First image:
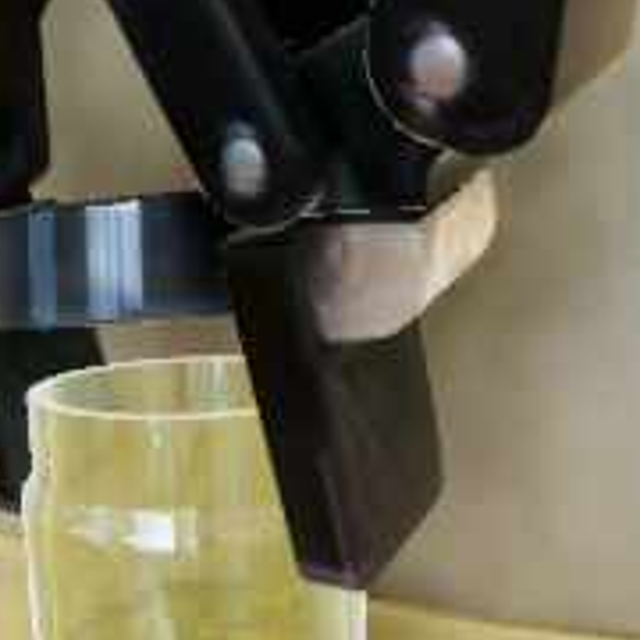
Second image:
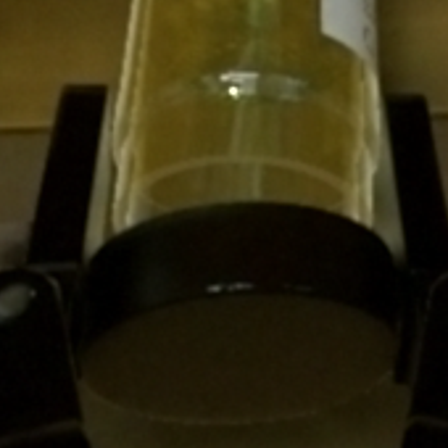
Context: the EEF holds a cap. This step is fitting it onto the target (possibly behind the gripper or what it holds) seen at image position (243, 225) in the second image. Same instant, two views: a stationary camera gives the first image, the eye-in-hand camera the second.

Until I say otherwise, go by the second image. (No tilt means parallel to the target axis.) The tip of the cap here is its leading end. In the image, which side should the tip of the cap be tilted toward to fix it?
Right
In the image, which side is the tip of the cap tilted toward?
Left
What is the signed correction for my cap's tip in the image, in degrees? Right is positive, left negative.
4°
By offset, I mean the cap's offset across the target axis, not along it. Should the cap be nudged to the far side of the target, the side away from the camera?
Yes
